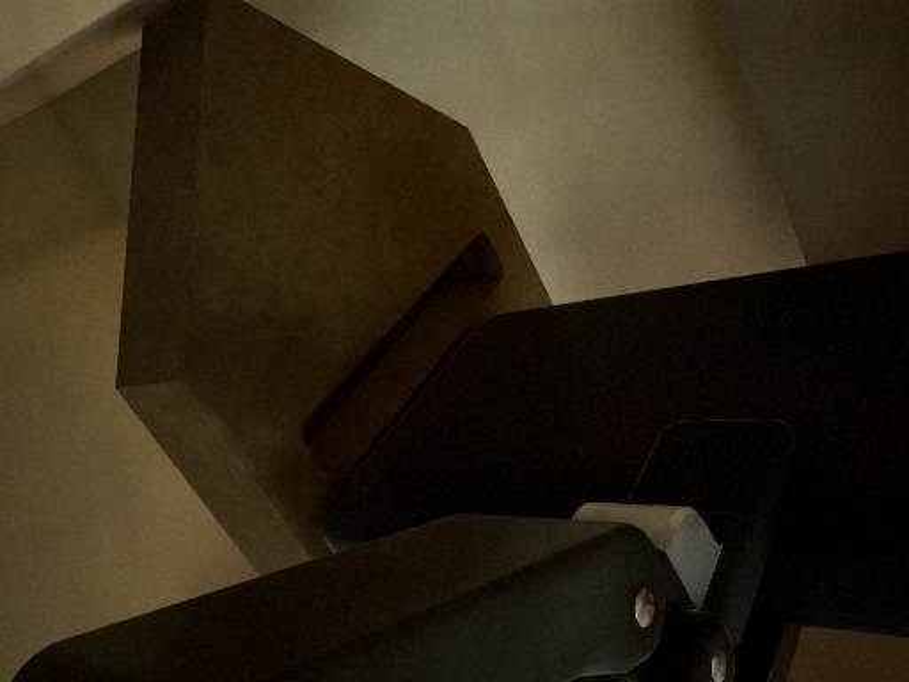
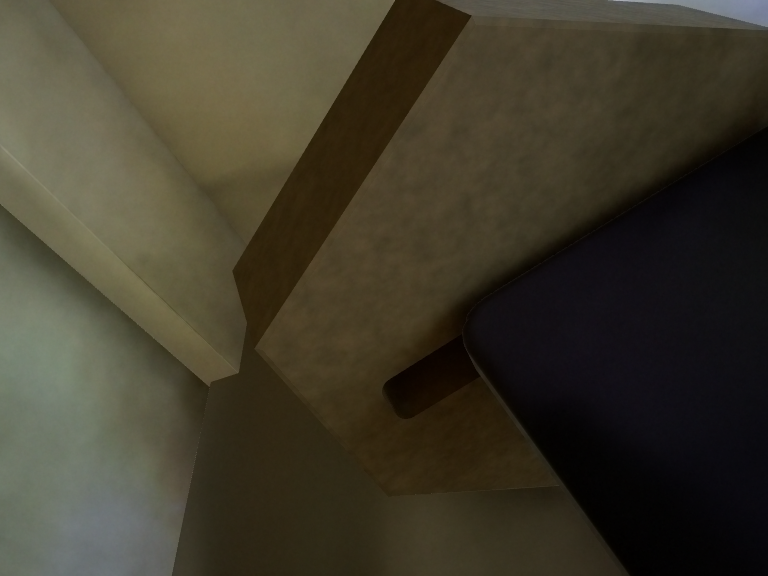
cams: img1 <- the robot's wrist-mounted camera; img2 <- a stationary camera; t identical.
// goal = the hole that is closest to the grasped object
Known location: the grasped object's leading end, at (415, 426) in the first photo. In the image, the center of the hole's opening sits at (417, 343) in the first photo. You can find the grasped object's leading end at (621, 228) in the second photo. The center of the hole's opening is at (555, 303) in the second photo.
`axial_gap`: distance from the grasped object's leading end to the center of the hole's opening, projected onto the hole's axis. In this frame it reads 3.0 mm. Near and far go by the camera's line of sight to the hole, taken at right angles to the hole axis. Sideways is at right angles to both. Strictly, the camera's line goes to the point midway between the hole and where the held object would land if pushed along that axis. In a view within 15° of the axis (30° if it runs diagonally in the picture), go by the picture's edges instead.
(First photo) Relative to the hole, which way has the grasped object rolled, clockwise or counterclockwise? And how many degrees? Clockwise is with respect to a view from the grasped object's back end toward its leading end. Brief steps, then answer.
Across its leading end, its midline runs from (404, 408) to (426, 443)
Matched to the hole, that would run from (404, 408) to (426, 443)
So it's rolled about 0°
=> 0°
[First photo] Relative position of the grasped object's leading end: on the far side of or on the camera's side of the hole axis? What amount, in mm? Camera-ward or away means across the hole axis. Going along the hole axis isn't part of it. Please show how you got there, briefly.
The first photo: leading end at (415, 426), hole at (417, 343)
The second photo: leading end at (621, 228), hole at (555, 303)
Let g be the gap along the axis, d the offset away from the first photo's camera, and s the offset downward in the first photo
s ≈ 21.1 mm
In the first photo it looks -3.1 mm out along the axis: 0.73 g + 0.68 d - 0.05 s = -3.1
In the second photo it looks -2.2 mm out along the axis: 0.8 g - 0.49 d - 0.36 s = -2.2
Solving: g = 3.0 mm, d = -6.2 mm
=> camera's side, 6.2 mm
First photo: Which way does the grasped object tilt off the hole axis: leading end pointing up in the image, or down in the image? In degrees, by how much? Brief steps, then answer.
Leading end at (415, 426)
50 mm back along its center line: (583, 418)
If it were straight, that would be at (585, 420)
The difference has a component of 2.4 px up in the image
At about 4.73 px/mm, that's 2.4 / 4.73 = 0.5 mm
Its back end leans asin(0.5 / 50) = 1° that way, so its leading end points down in the image
=> down, 1°
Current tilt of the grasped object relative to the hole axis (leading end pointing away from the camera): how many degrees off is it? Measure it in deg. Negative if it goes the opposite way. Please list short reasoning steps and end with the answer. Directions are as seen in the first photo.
Leading end at (415, 426)
50 mm back along its center line: (583, 418)
If it were straight, that would be at (585, 420)
The difference has a component of 1.2 px towards the camera
At about 2.58 px/mm, that's 1.2 / 2.58 = 0.5 mm
Its back end leans asin(0.5 / 50) = 1° that way, so its leading end points away from the camera
=> 1
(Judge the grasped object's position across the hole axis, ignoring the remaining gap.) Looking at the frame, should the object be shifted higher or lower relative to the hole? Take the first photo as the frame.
Higher
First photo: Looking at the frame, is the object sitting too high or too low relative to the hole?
Too low
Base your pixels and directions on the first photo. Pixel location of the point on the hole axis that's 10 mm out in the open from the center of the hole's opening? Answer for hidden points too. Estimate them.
(446, 339)
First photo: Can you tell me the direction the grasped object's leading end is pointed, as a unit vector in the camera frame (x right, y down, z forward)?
[-0.74, 0.10, 0.66]
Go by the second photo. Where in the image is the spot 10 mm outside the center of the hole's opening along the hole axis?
(582, 330)
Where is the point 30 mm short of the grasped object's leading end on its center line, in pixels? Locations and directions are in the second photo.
(738, 313)
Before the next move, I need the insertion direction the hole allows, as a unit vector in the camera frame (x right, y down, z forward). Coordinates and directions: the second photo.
[-0.35, -0.56, 0.75]
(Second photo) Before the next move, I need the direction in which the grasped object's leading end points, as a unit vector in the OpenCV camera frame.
[-0.36, -0.56, 0.74]
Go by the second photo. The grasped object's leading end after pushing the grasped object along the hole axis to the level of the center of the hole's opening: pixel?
(612, 221)
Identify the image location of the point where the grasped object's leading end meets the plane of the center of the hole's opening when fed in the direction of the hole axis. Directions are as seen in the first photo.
(407, 426)
